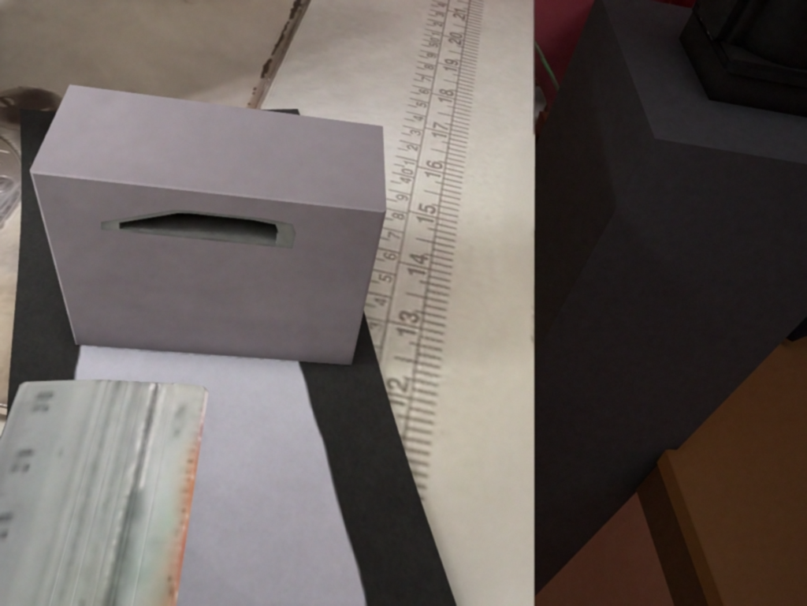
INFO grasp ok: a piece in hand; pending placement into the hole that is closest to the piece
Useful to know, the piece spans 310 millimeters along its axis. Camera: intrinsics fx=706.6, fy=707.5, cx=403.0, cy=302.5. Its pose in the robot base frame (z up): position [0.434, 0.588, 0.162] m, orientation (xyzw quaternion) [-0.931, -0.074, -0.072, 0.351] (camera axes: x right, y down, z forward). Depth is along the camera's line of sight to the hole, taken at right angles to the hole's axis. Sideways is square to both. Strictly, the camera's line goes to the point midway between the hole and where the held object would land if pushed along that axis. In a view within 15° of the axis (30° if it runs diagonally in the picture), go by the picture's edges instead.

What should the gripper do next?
Move the piece 8.0 mm right and 8.1 mm farther from the camera. Then push it straight in.
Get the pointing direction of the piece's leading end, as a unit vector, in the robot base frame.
[-0.14, 0.99, -0.01]
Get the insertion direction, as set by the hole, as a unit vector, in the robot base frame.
[-0.13, 0.99, 0.00]
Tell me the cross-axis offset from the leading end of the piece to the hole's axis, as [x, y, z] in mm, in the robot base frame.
[6.1, 0.8, -9.5]
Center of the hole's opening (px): (199, 225)
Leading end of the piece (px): (116, 383)
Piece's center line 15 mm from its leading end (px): (95, 466)
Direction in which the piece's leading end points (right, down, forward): [-0.05, -0.76, 0.65]
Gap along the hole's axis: 47.9 mm
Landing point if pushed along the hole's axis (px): (167, 189)
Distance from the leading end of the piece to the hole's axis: 11.3 mm
